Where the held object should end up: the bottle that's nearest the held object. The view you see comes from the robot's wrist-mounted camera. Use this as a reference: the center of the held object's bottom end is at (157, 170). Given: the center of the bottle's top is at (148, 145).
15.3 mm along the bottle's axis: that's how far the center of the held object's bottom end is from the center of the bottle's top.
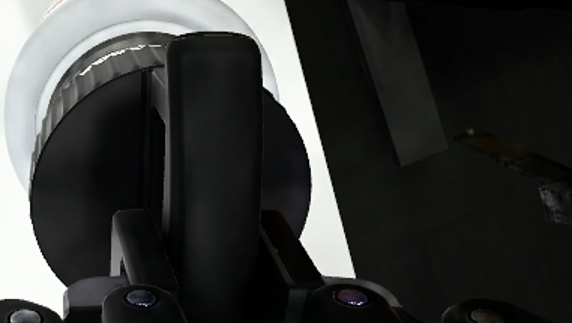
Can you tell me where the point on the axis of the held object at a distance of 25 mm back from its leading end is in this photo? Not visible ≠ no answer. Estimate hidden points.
(173, 208)
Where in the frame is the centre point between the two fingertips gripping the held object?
(194, 252)
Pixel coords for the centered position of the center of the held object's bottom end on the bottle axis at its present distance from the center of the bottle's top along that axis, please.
(153, 158)
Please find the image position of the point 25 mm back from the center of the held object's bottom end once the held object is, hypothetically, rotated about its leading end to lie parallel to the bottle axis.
(166, 196)
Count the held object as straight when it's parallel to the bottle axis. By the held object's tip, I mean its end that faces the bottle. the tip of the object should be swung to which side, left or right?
right
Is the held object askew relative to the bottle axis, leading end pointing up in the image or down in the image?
Up
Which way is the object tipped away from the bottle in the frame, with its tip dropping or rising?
rising
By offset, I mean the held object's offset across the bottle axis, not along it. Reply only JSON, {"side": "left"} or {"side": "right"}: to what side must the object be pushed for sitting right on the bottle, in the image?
{"side": "left"}
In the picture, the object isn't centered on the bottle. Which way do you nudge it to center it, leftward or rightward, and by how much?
Leftward, 1.4 mm
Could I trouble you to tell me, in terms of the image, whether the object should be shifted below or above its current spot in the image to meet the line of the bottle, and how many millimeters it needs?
Above, 3.3 mm
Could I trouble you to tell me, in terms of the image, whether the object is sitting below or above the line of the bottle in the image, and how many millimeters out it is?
Below, 3.3 mm
